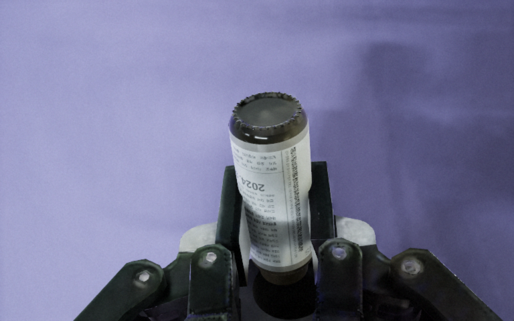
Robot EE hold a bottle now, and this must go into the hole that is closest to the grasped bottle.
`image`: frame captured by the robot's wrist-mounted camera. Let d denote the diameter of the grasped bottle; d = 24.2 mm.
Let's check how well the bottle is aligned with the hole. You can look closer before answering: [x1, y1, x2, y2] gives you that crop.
[80, 1, 400, 321]
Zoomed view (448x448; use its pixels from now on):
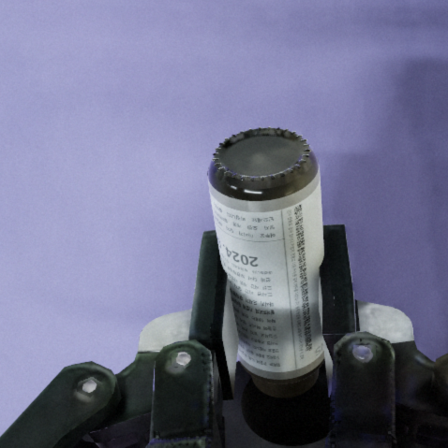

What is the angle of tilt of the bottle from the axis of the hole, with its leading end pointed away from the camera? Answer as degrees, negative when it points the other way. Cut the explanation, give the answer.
-1

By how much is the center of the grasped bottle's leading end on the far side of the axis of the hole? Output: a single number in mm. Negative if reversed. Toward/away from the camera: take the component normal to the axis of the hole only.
9

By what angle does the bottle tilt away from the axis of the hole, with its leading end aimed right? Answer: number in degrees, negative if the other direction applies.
-1
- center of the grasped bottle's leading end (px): (285,370)
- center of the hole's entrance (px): (294,399)
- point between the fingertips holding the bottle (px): (275,254)
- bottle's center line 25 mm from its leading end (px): (277,304)
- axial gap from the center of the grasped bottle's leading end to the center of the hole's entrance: 0 mm
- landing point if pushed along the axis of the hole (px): (285,372)
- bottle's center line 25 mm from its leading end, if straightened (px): (275,305)
